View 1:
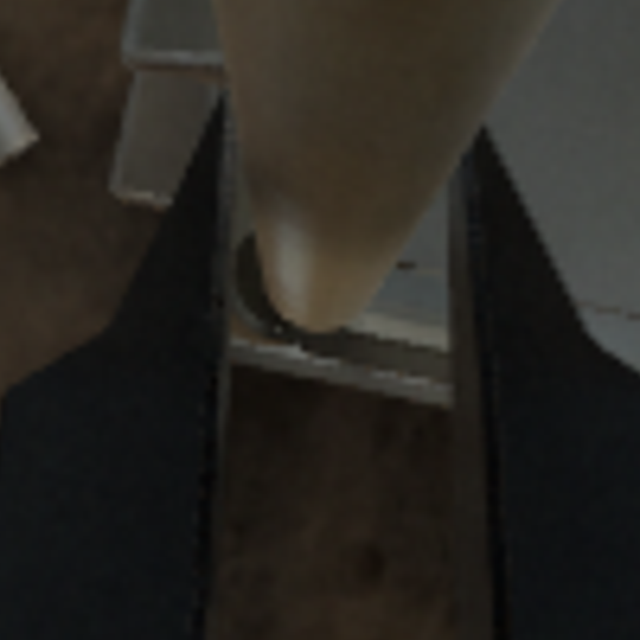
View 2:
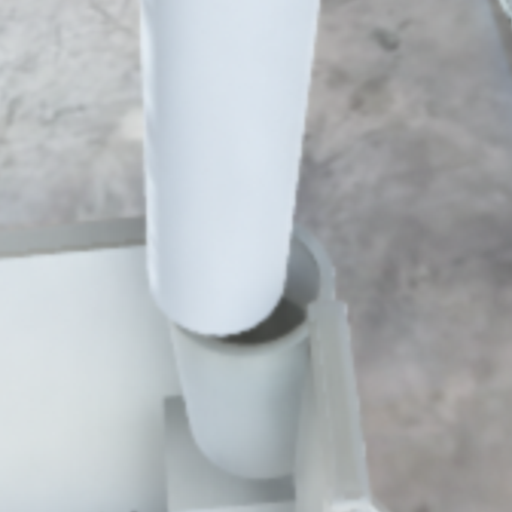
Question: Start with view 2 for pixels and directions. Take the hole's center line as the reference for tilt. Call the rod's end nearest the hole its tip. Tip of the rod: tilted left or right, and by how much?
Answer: Left by 6°
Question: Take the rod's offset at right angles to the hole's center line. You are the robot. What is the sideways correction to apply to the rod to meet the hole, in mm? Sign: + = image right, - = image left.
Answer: +3.3 mm
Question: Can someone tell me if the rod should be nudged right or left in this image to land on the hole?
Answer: It should be nudged right.
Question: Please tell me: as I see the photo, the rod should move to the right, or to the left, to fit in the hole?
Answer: To the right
